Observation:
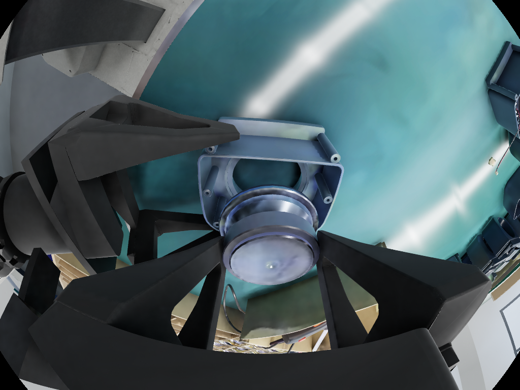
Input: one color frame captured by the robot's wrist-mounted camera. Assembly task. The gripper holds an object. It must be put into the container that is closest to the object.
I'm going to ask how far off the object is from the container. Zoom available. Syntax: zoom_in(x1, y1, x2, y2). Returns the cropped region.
zoom_in(180, 70, 410, 300)
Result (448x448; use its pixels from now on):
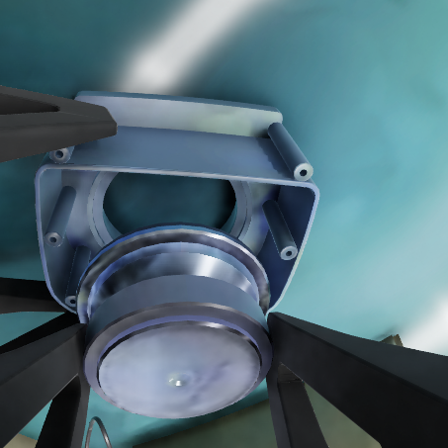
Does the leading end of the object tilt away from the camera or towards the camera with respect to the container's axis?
Away
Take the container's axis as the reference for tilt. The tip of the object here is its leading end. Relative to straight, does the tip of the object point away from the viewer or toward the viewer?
away
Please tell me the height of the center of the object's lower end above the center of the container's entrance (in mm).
14 mm
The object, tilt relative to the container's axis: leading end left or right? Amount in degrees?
Left, 2°
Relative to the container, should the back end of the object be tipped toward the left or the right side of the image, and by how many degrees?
Toward the left side, 2 degrees
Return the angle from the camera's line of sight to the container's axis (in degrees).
40°
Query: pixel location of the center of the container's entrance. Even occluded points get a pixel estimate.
(172, 259)
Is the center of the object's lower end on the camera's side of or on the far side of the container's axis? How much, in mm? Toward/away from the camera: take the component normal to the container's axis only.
Far side, 3 mm
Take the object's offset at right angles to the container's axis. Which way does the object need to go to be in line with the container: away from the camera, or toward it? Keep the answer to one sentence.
It needs to go toward the camera.
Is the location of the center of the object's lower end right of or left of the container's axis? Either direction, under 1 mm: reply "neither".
neither
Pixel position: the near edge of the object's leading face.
(168, 222)
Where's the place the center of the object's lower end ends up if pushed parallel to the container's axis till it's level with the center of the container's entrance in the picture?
(171, 267)
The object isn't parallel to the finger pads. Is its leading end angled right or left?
Left
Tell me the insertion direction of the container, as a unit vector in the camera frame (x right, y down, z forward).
[0.00, -0.62, 0.79]
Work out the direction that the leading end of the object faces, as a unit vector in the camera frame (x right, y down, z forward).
[-0.03, -0.58, 0.81]
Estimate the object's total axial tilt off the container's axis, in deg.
3°
